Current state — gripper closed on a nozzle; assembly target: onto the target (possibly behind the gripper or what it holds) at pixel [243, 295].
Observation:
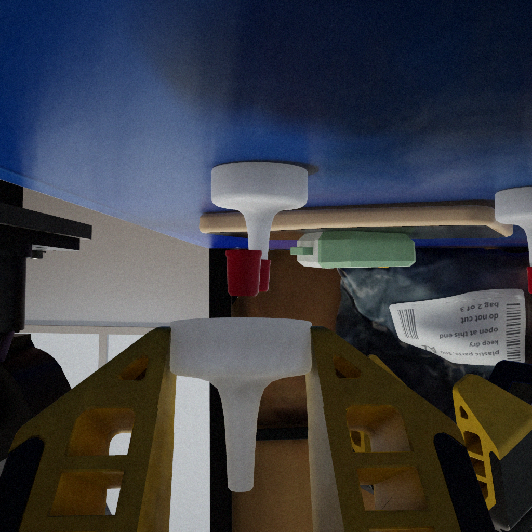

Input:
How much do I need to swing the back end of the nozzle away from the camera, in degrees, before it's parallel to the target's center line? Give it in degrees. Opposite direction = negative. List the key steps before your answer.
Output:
Leading end at x=241, y=323
30 mm back along its center line: x=240, y=460
If it were straight, that would be at x=239, y=456
The difference has a component of 6.0 px nearer to the camera
At about 1.36 px/mm, that's 6.0 / 1.36 = 4.4 mm
Its back end leans asin(4.4 / 30) = 8° that way, so its leading end points further from the camera
=> 8
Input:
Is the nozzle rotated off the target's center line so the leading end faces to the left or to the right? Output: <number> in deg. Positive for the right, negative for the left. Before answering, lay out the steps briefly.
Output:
Leading end at x=241, y=323
30 mm back along its center line: x=240, y=460
If it were straight, that would be at x=239, y=456
The difference has a component of 1.7 px to the right
At about 4.51 px/mm, that's 1.7 / 4.51 = 0.4 mm
Its back end leans asin(0.4 / 30) = 1° that way, so its leading end points to the left
=> -1
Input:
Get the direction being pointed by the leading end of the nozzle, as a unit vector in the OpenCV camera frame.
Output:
[0.00, -0.99, 0.17]
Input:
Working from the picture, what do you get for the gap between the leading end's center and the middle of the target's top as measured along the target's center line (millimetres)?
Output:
6.2 mm
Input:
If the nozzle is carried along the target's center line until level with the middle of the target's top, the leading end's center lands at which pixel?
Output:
x=241, y=296
